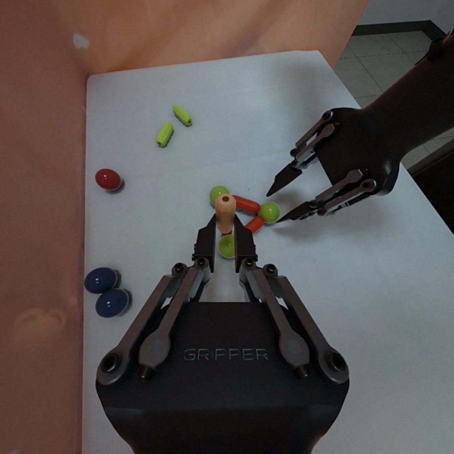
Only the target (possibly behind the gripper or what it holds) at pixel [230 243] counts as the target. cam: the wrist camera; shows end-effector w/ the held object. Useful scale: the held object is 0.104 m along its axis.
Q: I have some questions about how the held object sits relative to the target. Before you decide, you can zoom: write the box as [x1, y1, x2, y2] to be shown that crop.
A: [180, 190, 280, 290]
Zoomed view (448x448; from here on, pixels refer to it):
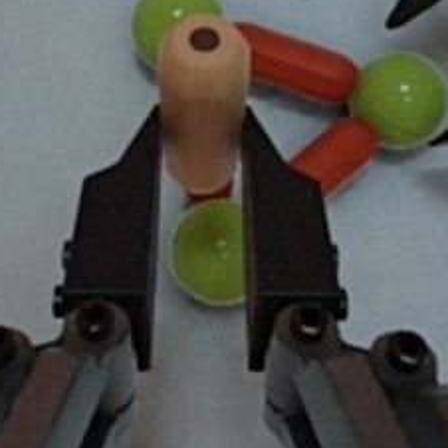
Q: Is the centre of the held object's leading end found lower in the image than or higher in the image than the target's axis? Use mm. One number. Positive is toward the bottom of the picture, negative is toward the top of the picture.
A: -3.3
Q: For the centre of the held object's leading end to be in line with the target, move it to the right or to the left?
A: right
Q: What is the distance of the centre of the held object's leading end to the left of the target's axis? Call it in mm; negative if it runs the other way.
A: 7.7
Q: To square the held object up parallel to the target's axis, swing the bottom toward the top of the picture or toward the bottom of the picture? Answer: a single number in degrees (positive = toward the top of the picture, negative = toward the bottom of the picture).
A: 11
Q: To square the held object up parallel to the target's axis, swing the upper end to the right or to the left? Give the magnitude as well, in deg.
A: 1° right
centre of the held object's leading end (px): (199, 215)
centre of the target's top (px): (224, 240)
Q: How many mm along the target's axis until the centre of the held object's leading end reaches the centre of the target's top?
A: Unclear from nearly end-on: roughly 1 to 23 mm. A side view would settle it.
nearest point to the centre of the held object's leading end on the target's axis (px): (227, 226)
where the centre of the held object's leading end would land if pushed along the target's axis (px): (198, 229)
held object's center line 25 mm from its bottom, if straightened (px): (201, 190)
